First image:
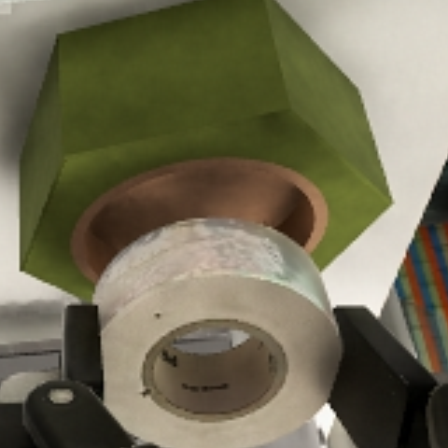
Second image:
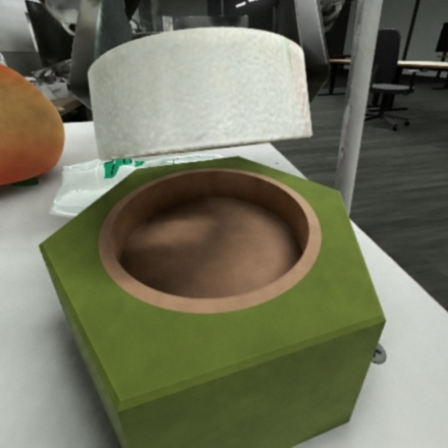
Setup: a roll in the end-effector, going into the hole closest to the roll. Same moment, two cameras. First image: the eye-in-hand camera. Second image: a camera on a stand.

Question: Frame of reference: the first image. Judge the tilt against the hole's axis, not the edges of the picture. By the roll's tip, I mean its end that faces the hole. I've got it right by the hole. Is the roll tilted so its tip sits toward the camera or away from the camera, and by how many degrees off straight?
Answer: Tip away from the camera, 22°
